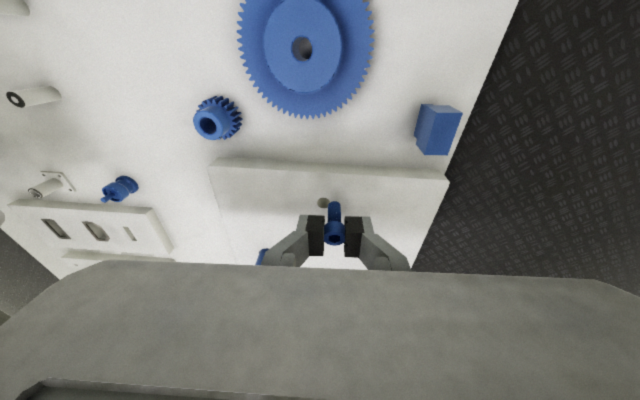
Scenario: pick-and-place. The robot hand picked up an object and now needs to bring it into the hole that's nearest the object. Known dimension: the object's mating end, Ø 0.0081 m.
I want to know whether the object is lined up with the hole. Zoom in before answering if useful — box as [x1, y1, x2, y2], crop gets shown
[280, 170, 380, 270]
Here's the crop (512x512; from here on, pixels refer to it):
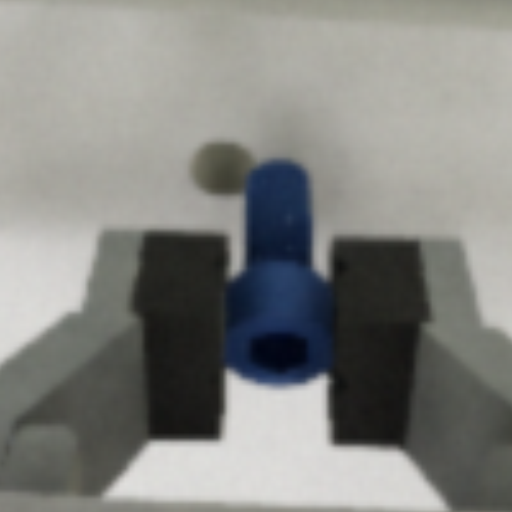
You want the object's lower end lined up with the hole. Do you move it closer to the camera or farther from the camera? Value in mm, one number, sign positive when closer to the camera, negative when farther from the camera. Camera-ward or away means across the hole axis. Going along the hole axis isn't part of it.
-2.3
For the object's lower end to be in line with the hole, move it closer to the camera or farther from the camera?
farther
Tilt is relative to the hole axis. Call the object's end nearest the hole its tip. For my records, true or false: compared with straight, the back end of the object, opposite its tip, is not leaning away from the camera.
False
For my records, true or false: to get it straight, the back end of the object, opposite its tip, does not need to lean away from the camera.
True
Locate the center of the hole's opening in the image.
(223, 169)
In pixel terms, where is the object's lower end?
(277, 180)
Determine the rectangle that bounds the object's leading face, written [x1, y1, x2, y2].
[245, 156, 310, 204]
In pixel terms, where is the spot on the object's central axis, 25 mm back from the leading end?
(278, 333)
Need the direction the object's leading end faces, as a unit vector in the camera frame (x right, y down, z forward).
[0.05, -0.65, 0.76]
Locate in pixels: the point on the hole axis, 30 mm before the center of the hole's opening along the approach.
(209, 332)
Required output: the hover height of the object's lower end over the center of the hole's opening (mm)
4.8 mm
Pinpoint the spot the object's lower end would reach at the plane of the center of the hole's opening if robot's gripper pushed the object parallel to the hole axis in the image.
(278, 158)
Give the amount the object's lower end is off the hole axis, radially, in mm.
7.5 mm
